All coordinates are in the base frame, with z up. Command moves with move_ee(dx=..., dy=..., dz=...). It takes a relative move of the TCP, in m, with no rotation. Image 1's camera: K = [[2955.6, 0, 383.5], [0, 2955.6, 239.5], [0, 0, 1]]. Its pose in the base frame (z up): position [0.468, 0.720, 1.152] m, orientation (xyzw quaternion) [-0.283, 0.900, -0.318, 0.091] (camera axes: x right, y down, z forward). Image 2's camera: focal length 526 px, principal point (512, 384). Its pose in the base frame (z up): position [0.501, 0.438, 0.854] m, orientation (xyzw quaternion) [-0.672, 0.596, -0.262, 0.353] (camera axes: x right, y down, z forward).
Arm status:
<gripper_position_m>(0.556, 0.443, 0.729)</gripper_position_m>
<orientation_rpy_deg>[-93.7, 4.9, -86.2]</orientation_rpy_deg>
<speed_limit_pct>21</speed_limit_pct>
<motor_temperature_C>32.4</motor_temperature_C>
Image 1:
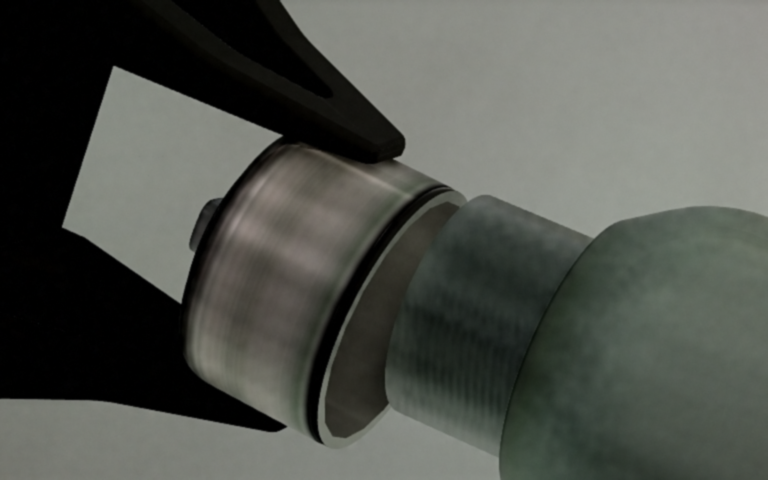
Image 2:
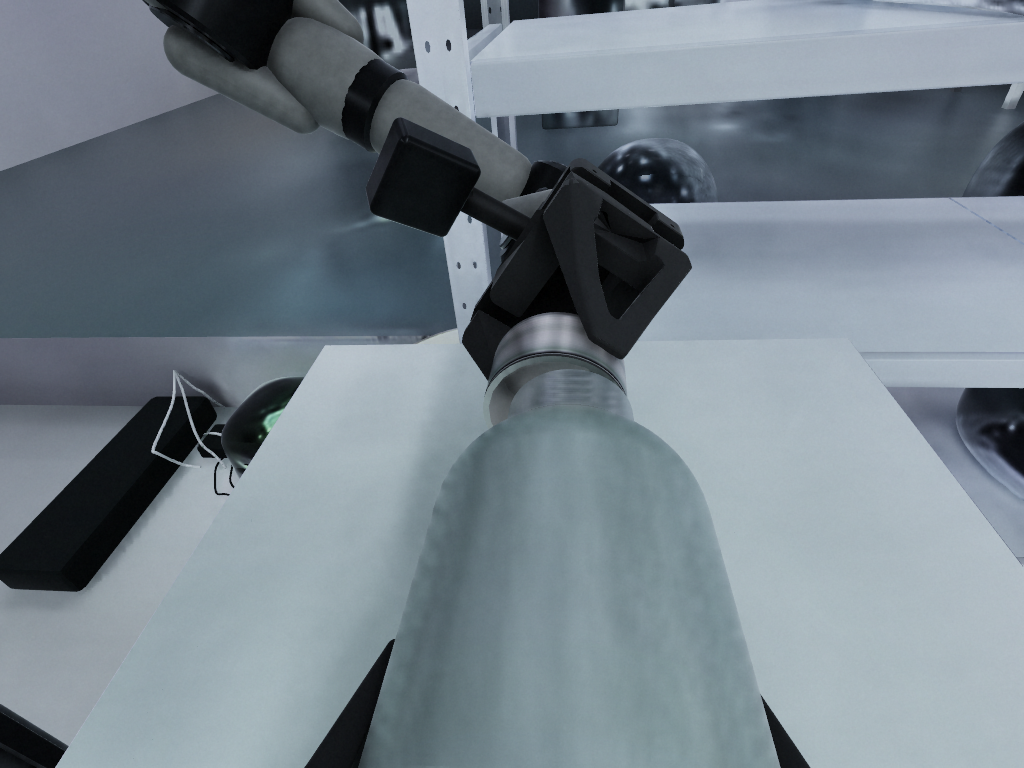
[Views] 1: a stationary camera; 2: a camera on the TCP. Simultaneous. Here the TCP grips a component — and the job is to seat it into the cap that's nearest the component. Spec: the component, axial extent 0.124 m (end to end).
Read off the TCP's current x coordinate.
0.556

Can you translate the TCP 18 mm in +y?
move_ee(dx=0.000, dy=0.018, dz=0.000)

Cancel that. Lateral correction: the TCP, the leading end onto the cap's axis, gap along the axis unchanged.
move_ee(dx=0.000, dy=0.006, dz=-0.004)
